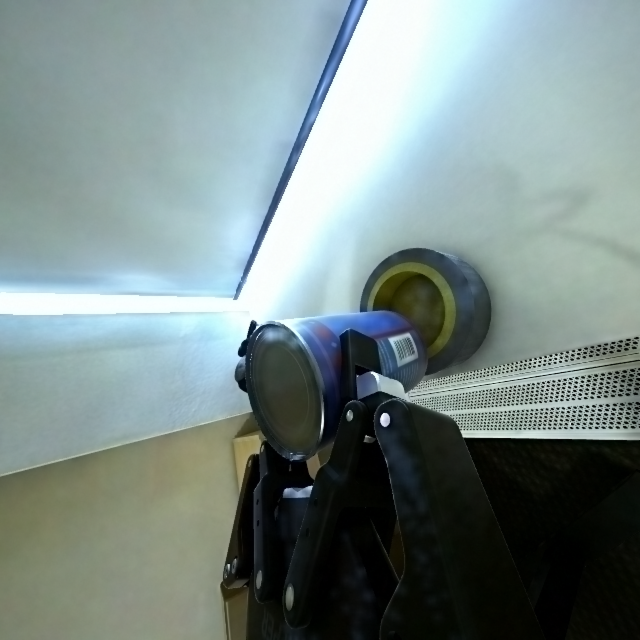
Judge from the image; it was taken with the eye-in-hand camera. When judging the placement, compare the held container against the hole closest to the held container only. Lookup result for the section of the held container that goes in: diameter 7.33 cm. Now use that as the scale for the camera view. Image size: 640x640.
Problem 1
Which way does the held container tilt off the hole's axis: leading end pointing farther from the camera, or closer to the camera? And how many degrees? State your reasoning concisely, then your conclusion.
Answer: Leading end at (385, 351)
50 mm back along its center line: (350, 363)
If it were straight, that would be at (341, 359)
The difference has a component of 7.0 px closer to the camera
At about 0.86 px/mm, that's 7.0 / 0.86 = 8.1 mm
Its tail end leans asin(8.1 / 50) = 9° that way, so its leading end points farther from the camera
So: 9° farther
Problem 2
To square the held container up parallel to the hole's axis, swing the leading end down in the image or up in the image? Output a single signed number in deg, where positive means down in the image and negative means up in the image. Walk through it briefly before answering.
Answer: Leading end at (385, 351)
50 mm back along its center line: (350, 363)
If it were straight, that would be at (341, 359)
The difference has a component of 4.5 px down in the image
At about 1.35 px/mm, that's 4.5 / 1.35 = 3.3 mm
Its tail end leans asin(3.3 / 50) = 4° that way, so its leading end points up in the image
So: +4
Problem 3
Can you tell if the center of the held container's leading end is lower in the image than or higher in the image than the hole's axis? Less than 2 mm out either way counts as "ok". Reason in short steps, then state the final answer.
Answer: Leading end at (385, 351), hole at (403, 312)
Gap along the axis ≈ 28.3 mm
Pushed straight in, it lands at (405, 348)
Its miss has a component of 35.4 px down in the image
Scale that way ≈ 1.05 px/mm
Offset = 35.4 / 1.05 = 33.7 mm
So: Lower
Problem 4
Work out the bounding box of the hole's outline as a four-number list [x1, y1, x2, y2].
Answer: [372, 271, 445, 353]
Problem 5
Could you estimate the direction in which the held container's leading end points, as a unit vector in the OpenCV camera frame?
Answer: [0.72, -0.08, 0.69]
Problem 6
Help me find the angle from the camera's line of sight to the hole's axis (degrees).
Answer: 36
